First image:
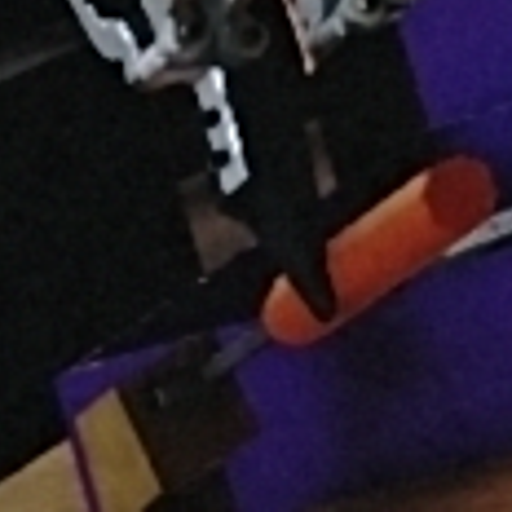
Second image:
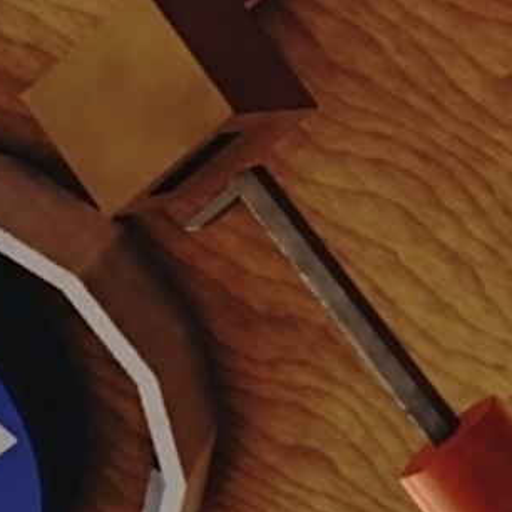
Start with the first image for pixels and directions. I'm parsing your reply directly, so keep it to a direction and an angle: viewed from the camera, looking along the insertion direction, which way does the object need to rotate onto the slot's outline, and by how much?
counterclockwise 3°

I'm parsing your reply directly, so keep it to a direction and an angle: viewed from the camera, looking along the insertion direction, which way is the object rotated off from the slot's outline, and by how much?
clockwise 3°

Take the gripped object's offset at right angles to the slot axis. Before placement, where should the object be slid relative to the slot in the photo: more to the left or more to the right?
It should be slid more to the left.

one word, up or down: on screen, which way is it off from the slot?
down

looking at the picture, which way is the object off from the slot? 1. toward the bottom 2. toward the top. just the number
1

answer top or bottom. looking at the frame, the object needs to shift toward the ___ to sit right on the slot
top

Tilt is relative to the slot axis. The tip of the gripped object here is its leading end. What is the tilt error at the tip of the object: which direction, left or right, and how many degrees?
Left, 2°

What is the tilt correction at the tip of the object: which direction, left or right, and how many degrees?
Right, 2°

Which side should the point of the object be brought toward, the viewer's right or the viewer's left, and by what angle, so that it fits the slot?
The viewer's right, 2°

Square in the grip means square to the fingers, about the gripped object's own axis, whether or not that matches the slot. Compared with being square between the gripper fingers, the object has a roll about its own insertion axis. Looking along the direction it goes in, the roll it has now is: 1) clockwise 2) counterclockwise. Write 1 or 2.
2

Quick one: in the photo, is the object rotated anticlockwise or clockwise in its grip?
It's rotated anticlockwise in its grip.
